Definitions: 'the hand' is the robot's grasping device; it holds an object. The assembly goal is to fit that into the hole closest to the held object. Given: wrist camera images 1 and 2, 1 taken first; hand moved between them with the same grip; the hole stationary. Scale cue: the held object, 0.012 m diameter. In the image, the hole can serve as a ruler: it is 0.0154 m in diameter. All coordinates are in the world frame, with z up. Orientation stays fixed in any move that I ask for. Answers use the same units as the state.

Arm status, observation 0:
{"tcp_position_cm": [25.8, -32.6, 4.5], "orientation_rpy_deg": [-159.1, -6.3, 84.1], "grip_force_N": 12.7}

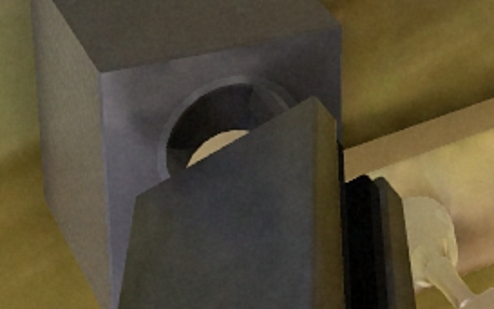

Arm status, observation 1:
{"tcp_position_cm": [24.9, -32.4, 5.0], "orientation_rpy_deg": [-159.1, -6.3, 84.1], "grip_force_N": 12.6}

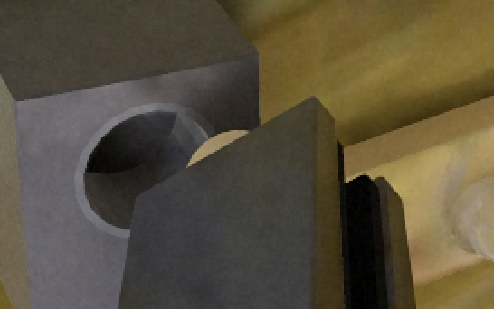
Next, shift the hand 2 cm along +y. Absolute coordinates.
[24.9, -30.4, 5.0]
